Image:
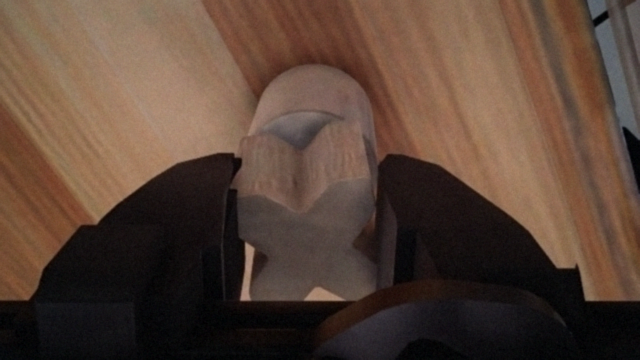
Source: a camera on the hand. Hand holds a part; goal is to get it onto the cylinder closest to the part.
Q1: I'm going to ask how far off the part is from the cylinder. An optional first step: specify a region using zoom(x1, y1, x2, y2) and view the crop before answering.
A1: zoom(180, 70, 420, 310)
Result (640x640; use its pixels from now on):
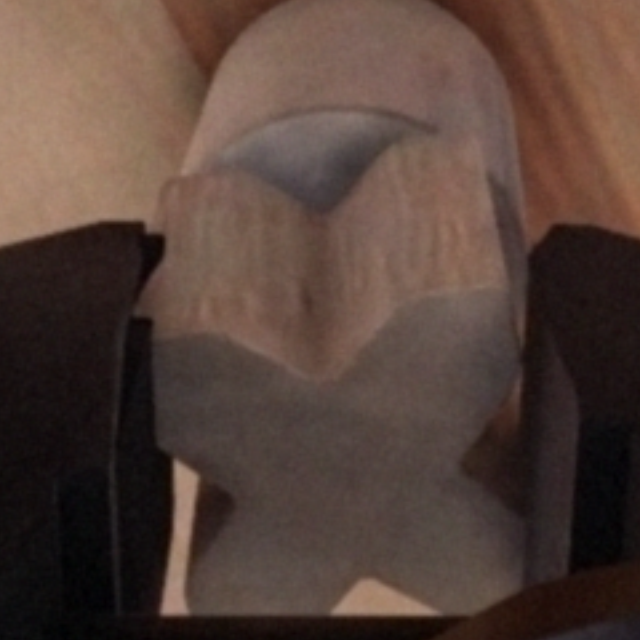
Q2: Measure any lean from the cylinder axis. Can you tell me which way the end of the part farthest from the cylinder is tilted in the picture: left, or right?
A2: Right
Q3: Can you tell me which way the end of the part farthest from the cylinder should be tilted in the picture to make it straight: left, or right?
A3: Left
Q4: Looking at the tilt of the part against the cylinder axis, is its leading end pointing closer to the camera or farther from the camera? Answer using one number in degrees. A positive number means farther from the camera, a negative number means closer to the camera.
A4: +1
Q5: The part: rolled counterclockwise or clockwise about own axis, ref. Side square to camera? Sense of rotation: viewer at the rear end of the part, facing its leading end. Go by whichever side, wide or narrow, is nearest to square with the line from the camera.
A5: Counterclockwise
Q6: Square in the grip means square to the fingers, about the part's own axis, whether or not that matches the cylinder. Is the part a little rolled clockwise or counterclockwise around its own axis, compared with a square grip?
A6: Counterclockwise
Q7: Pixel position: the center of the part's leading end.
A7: (343, 302)
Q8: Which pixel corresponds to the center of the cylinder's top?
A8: (343, 278)
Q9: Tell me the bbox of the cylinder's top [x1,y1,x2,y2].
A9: [158, 105, 530, 433]
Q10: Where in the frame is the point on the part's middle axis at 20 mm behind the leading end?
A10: (346, 447)
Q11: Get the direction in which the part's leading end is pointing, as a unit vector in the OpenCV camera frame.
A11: [-0.02, -0.47, 0.88]
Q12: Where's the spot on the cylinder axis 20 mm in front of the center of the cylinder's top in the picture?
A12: (328, 419)
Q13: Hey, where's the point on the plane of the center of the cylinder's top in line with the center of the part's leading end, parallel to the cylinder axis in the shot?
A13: (346, 280)
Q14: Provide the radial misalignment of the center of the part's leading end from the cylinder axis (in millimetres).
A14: 0.3 mm
